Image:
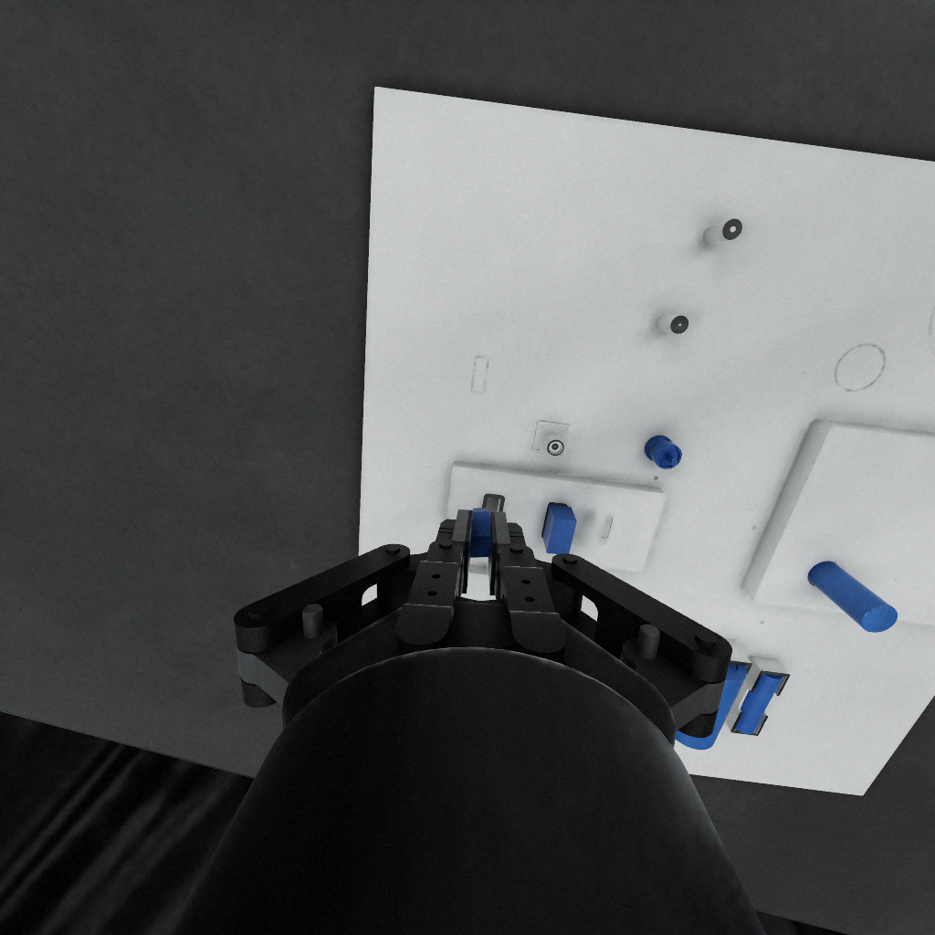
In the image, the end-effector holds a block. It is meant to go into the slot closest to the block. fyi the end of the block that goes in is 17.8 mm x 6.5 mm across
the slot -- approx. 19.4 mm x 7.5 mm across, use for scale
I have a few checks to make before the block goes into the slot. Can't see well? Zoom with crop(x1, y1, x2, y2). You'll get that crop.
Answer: crop(410, 430, 560, 580)
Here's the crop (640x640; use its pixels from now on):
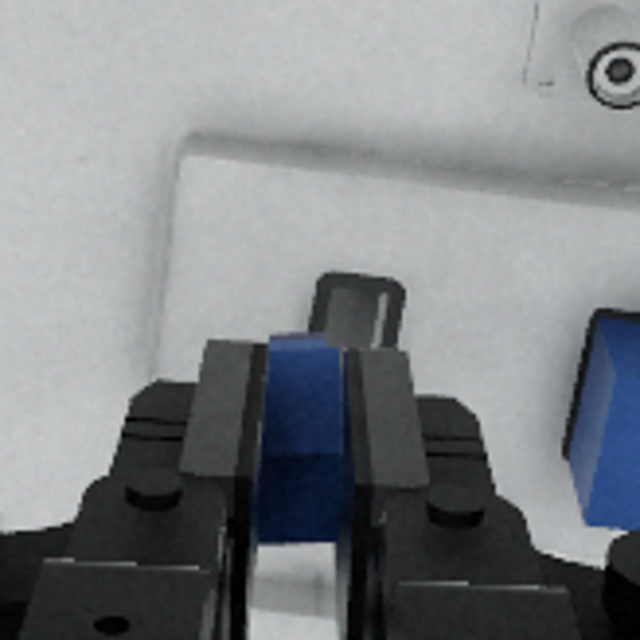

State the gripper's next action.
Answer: Swing the block's rear end 9° away from the camera, pivoting on its leading end. Twist it 11° clockwise, as seen from its rear end. Move the block 6 mm right and 8 mm away from the camera. Then push it straight in.

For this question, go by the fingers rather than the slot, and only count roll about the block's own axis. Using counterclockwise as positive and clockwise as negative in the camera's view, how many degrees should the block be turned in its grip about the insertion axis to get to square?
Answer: -6°

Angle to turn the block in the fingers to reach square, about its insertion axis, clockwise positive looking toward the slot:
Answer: +6°

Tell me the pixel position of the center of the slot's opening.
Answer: (349, 356)

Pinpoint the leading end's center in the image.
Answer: (301, 406)

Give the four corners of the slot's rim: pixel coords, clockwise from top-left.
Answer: (331, 286), (389, 293), (367, 425), (310, 418)

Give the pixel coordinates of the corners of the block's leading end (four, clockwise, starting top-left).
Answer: (268, 333), (325, 331), (332, 478), (277, 480)

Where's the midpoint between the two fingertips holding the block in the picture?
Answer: (300, 455)

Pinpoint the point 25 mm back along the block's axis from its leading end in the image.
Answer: (299, 493)

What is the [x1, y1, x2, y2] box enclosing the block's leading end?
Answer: [268, 331, 332, 480]

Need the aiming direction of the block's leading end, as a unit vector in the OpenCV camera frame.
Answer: [0.03, -0.22, 0.98]

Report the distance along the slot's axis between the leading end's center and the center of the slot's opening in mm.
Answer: 27 mm

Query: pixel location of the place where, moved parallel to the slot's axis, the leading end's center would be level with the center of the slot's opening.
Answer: (304, 302)

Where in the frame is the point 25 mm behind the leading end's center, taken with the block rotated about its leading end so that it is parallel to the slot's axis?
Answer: (297, 526)
